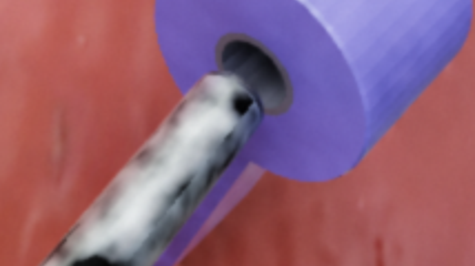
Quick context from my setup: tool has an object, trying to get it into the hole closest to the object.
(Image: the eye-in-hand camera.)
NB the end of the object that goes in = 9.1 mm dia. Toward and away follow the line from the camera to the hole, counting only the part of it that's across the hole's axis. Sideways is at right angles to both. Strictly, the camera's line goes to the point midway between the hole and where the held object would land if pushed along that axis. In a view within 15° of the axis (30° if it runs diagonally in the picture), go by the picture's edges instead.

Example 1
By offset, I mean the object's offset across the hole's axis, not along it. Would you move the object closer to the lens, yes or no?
No
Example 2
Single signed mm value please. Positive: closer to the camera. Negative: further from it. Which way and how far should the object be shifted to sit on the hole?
-2
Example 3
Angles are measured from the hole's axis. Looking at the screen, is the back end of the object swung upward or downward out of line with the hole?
downward
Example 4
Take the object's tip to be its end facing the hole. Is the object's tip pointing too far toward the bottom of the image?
No
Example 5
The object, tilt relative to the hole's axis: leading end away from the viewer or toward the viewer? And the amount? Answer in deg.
away, 1°
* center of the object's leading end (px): [236, 94]
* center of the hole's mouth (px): [253, 74]
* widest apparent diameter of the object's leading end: 74 px
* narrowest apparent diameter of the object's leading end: 41 px
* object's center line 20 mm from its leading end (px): [140, 212]
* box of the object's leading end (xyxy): [204, 65, 268, 122]
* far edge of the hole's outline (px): [236, 89]
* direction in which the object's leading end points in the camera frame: [0.51, -0.59, 0.62]
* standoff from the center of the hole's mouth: 5 mm
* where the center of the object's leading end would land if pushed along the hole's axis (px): [260, 72]
